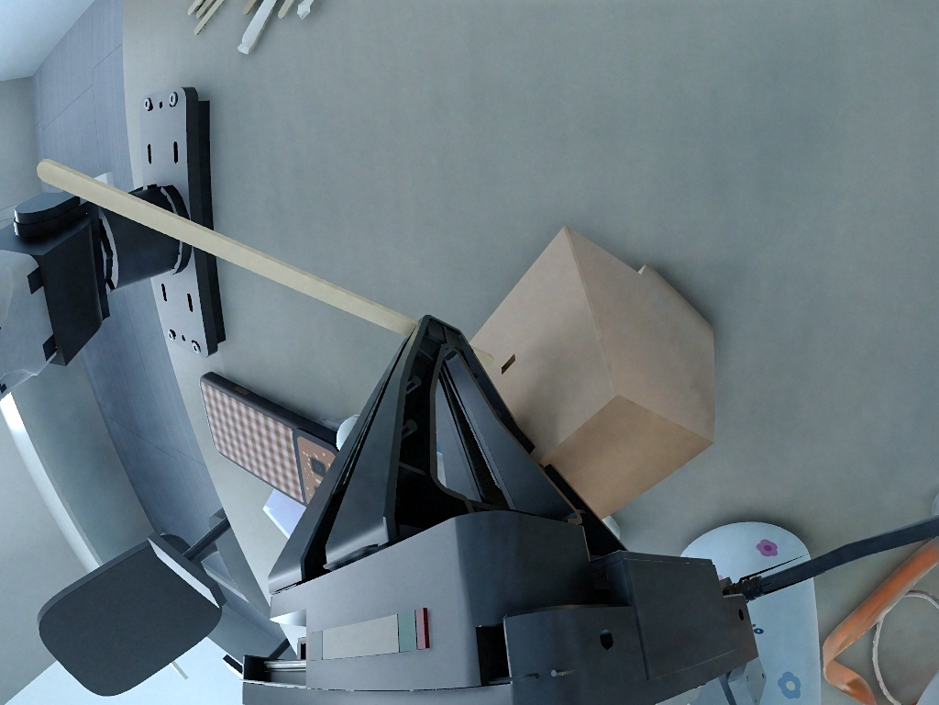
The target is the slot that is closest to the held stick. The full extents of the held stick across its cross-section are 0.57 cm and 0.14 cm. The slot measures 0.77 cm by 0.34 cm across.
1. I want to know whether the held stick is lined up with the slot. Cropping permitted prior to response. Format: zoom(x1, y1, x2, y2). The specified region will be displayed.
zoom(470, 320, 570, 420)
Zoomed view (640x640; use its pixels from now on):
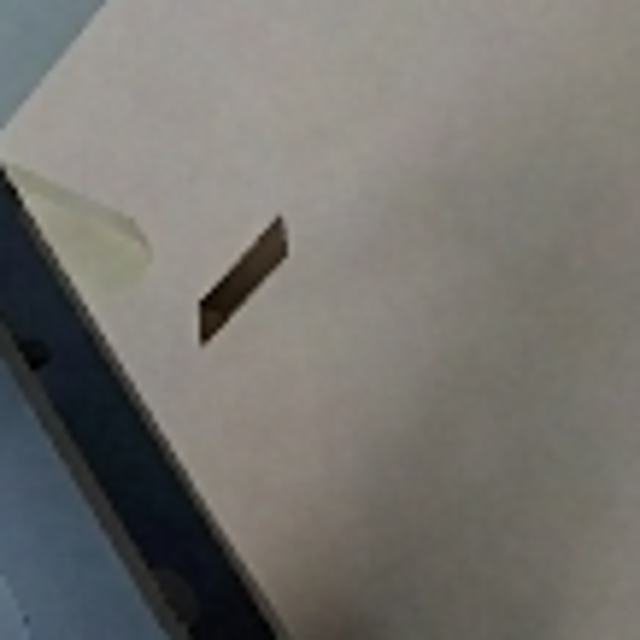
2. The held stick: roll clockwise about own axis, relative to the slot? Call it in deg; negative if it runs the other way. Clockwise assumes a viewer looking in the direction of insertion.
3.7
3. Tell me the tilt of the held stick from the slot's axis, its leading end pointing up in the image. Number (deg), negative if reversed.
0.7
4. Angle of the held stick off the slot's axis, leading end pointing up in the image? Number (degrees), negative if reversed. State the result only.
0.7
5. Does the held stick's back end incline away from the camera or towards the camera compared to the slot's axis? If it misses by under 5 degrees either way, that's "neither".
towards
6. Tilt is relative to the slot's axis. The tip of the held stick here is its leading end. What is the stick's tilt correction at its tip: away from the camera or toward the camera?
The tip needs 14.6° toward the camera.
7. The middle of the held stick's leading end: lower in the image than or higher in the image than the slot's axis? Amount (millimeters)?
lower, 2 mm
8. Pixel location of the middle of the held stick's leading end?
x=132, y=275
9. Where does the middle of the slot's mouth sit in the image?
x=242, y=280
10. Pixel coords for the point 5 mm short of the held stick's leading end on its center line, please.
x=58, y=243
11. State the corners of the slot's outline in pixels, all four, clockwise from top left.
x=283, y=209, x=288, y=255, x=200, y=350, x=198, y=303
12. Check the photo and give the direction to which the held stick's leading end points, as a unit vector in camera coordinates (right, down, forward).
[0.75, 0.33, 0.57]
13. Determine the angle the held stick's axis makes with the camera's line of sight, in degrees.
52.2 degrees
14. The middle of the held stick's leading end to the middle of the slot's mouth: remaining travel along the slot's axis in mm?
6 mm
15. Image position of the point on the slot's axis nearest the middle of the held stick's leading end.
x=149, y=237
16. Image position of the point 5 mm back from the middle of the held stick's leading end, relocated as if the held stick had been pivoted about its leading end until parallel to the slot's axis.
x=47, y=236
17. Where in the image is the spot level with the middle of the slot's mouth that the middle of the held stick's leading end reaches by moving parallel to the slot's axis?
x=225, y=317
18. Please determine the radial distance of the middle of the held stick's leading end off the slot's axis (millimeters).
2 mm
